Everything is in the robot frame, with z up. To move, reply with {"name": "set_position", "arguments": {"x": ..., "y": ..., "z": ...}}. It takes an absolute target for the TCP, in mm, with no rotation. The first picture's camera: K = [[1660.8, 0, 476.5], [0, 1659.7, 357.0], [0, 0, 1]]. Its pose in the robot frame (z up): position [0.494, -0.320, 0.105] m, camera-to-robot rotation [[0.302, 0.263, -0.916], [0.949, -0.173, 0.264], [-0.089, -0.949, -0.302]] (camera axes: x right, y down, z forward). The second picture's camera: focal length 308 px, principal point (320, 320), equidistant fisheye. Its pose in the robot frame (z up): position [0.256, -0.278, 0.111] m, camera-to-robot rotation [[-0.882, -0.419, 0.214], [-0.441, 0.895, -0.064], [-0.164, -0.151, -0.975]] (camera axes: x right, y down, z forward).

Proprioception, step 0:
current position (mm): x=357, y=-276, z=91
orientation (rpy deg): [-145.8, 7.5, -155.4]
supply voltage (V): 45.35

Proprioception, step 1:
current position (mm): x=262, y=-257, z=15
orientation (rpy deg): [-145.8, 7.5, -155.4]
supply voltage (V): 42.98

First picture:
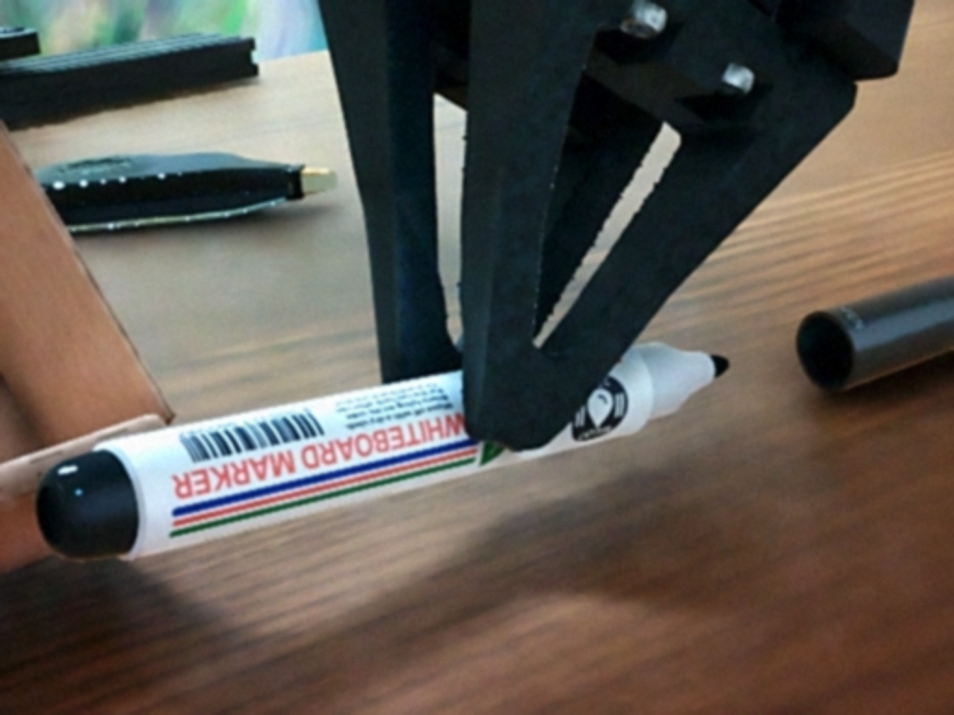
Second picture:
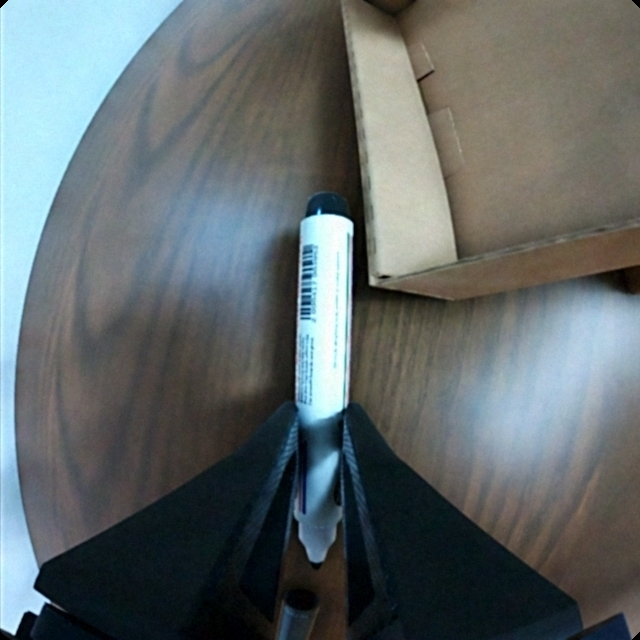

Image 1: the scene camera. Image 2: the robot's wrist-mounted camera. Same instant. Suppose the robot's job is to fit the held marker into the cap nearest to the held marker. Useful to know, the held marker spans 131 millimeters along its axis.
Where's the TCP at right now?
x=262, y=-257, z=15

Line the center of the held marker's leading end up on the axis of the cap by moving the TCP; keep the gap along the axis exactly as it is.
{"name": "set_position", "arguments": {"x": 265, "y": -256, "z": 12}}

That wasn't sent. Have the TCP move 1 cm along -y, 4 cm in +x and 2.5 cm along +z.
{"name": "set_position", "arguments": {"x": 302, "y": -267, "z": 40}}

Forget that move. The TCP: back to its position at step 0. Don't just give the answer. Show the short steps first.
Now at x=262, y=-257, z=15
Move by x=95, y=-19, z=76
x: 262 + 95 = 357
y: -257 - 19 = -276
z: 15 + 76 = 91
=> {"name": "set_position", "arguments": {"x": 357, "y": -276, "z": 91}}
